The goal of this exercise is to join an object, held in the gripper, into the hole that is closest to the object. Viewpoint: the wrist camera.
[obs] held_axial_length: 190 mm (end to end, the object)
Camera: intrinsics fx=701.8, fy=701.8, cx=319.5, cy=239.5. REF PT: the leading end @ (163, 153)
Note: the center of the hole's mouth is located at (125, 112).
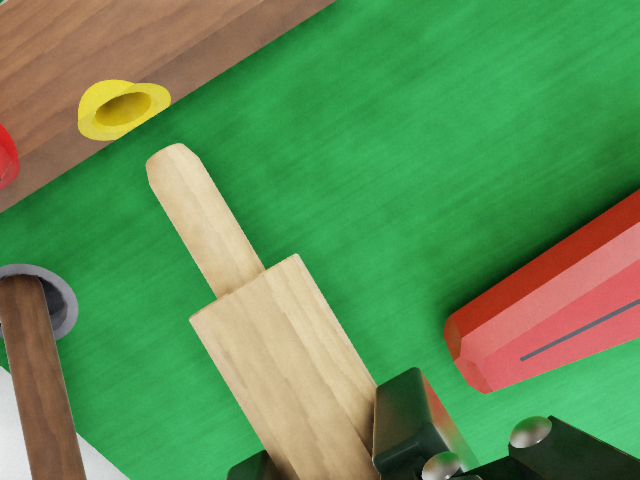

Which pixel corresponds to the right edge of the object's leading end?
(185, 141)
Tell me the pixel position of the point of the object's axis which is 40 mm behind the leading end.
(307, 393)
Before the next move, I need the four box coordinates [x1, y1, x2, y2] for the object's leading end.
[142, 140, 185, 166]
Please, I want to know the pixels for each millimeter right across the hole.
6.9
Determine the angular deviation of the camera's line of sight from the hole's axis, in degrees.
61°
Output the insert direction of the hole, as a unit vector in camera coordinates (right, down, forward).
[-0.43, -0.87, 0.24]
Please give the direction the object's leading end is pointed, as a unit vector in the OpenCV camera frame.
[-0.51, -0.86, 0.01]
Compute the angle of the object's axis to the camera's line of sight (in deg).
77°
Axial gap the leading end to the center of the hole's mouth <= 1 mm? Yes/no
No
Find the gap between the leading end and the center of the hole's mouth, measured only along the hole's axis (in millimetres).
9 mm
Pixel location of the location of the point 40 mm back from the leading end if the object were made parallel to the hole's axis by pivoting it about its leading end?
(281, 412)
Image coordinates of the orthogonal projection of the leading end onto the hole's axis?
(147, 161)
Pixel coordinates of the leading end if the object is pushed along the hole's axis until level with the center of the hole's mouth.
(141, 104)
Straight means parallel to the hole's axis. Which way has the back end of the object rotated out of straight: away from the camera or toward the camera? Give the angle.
Away from the camera, 12°
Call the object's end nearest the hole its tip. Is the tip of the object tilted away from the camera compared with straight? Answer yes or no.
no
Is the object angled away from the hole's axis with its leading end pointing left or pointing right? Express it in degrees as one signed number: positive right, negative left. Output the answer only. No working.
-6
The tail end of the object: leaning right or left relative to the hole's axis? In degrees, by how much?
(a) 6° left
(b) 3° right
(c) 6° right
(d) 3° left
c
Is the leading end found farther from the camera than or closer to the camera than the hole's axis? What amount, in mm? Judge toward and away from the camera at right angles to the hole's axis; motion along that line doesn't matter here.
0 mm
